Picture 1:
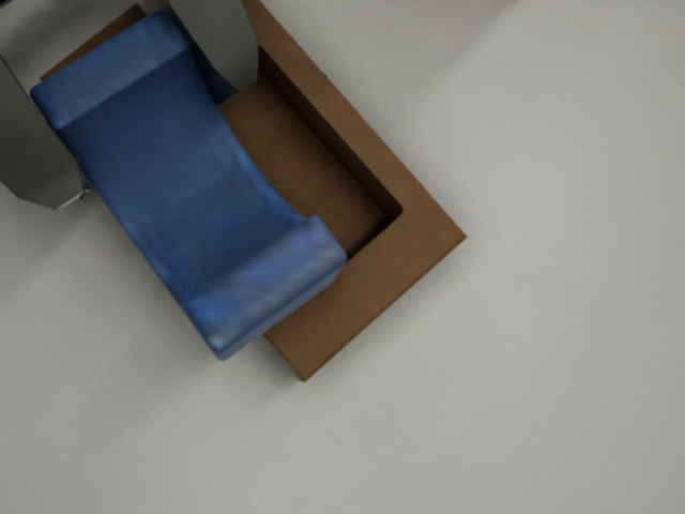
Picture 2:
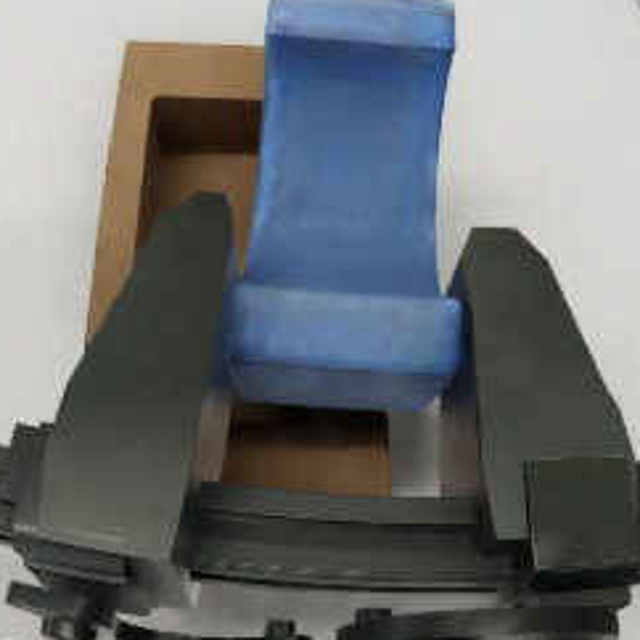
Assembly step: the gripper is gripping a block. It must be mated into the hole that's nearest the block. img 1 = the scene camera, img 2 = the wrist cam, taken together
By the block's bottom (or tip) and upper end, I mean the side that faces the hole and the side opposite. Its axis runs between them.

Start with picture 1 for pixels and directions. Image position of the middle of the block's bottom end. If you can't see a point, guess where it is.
[195, 209]
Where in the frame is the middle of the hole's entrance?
[263, 151]
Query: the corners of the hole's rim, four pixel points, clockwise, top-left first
[117, 90], [225, 5], [405, 210], [301, 301]
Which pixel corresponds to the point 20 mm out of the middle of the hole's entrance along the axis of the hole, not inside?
[265, 127]
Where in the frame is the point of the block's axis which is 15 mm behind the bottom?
[191, 191]
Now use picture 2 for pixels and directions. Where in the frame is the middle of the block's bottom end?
[342, 235]
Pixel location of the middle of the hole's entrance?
[224, 246]
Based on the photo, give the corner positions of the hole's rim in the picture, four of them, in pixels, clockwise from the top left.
[152, 95], [312, 101], [318, 423], [120, 415]
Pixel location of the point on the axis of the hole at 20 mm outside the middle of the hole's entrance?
[220, 193]
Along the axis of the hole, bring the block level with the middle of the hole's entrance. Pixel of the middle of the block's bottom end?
[340, 243]
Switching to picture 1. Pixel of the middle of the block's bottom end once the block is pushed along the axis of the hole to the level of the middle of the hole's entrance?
[196, 212]
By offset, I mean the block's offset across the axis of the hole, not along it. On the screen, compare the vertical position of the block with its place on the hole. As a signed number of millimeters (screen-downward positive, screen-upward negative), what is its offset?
+14 mm
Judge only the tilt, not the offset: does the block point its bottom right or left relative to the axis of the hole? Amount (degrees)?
0 degrees
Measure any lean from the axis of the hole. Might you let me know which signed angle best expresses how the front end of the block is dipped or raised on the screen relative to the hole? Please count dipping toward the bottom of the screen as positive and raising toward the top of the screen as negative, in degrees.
+3°
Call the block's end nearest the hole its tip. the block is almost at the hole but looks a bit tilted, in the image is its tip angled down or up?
its tip is angled down.
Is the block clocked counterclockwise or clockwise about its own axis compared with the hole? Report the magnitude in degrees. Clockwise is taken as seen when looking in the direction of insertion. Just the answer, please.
5 degrees clockwise
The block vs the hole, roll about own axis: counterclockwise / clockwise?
Clockwise
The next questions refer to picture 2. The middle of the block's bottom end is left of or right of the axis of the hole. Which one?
Right
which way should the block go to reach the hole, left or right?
left
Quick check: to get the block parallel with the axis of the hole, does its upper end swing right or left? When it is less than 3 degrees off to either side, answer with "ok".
ok
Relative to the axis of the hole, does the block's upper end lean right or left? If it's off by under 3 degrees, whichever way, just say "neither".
neither
